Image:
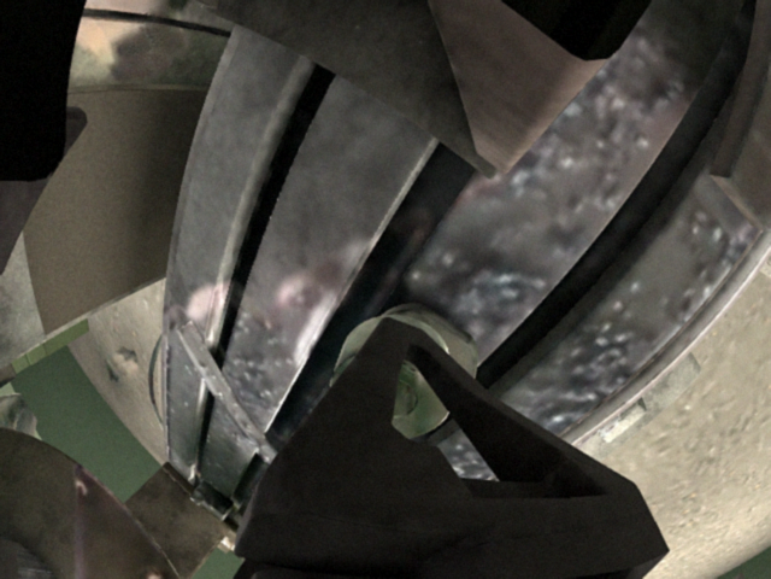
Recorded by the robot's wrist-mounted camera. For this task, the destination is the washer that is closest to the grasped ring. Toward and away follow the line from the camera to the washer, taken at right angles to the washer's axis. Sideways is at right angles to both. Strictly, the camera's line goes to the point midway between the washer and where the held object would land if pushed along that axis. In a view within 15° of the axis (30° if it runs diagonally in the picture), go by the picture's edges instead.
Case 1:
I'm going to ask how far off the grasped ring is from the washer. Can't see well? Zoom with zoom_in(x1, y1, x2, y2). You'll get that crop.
zoom_in(300, 200, 590, 490)
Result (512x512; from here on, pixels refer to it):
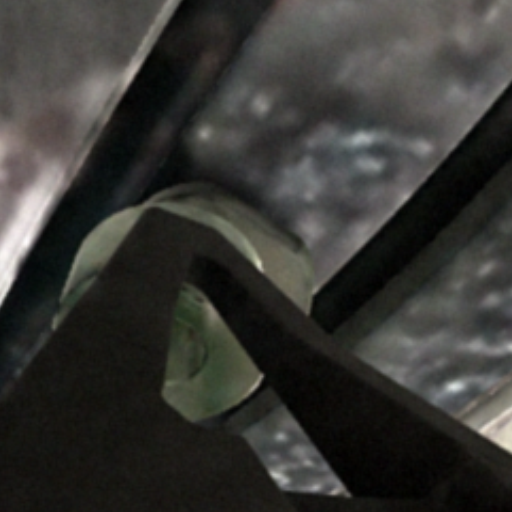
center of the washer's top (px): (208, 288)
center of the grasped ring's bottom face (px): (167, 286)
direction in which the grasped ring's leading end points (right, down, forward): [0.09, -0.40, 0.91]
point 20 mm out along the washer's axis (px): (180, 344)
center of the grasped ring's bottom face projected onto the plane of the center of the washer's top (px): (180, 265)
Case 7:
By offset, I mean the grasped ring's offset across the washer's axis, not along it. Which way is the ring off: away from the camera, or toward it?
toward
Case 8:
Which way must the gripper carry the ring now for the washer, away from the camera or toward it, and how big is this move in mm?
Away from the camera, 2.0 mm.
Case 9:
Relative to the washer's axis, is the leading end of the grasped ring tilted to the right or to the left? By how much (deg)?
14° left
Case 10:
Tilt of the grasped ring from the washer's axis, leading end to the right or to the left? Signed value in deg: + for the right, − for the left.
-14
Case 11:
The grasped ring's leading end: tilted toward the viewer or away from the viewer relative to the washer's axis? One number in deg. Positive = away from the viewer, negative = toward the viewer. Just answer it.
6
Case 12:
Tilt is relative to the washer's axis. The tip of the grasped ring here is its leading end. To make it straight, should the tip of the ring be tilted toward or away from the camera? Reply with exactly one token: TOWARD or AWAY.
TOWARD
